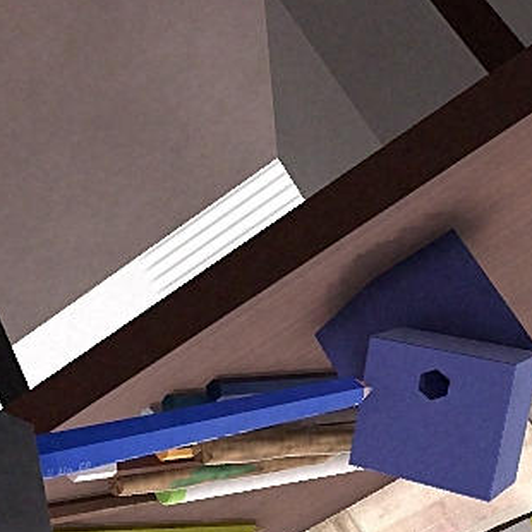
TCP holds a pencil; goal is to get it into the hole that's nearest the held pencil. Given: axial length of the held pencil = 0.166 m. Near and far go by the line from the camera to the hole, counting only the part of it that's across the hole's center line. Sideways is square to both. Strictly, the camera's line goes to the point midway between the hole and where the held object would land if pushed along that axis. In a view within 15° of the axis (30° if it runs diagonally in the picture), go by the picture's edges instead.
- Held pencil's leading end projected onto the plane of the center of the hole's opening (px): (412, 371)
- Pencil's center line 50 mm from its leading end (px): (275, 407)
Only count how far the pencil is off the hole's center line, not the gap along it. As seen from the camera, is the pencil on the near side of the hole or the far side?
far
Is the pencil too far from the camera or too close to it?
Too far from the camera, by 4 mm.
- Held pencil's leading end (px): (370, 387)
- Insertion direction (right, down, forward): [0.62, -0.12, 0.77]
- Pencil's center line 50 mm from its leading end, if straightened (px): (283, 419)
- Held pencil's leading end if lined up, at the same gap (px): (392, 401)
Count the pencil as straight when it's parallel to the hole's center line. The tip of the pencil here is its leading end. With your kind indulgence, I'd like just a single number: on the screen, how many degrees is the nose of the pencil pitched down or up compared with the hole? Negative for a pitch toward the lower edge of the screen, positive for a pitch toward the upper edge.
-3°
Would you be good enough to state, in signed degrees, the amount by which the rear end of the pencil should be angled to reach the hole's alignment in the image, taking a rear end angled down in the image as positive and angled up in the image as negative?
+3°
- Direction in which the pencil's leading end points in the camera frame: [0.65, -0.07, 0.76]
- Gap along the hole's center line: 31 mm
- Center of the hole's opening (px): (433, 384)
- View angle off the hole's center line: 19°
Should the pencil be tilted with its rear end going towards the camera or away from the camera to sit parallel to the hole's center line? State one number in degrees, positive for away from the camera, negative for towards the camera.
-1
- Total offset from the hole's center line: 6 mm
